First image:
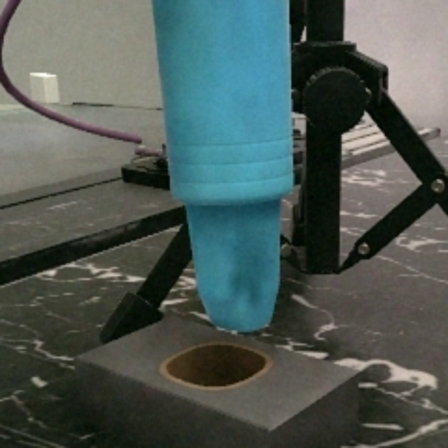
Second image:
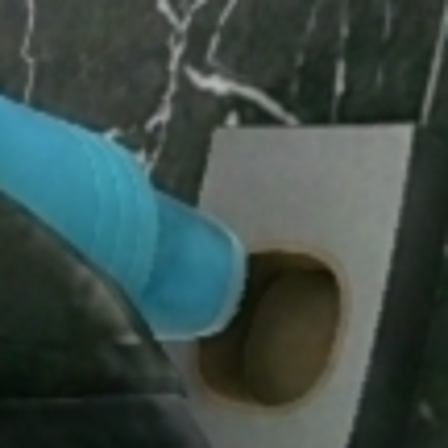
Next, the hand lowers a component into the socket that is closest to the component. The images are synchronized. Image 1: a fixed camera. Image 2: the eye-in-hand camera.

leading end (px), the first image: (240,323)
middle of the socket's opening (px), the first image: (216,364)
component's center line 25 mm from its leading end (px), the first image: (235,234)
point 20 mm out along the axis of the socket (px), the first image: (213,297)
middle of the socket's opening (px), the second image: (267,327)
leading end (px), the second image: (209,283)
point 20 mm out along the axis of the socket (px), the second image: (205,306)
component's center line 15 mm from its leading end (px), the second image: (156,270)
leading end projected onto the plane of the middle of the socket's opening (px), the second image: (245,297)
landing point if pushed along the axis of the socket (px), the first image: (242,361)

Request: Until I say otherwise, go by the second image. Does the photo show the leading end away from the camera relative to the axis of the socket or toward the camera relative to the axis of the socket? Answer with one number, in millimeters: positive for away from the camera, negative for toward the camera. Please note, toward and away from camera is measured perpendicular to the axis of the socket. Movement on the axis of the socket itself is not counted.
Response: 6.5

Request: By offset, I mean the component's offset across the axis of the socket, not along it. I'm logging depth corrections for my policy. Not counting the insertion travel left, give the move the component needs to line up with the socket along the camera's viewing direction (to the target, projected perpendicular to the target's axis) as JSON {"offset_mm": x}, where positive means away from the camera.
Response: {"offset_mm": -6.5}

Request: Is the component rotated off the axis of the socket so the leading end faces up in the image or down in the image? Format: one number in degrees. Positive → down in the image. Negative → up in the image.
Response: -3

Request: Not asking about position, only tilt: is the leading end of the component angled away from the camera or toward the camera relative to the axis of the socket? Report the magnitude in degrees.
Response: 1° toward
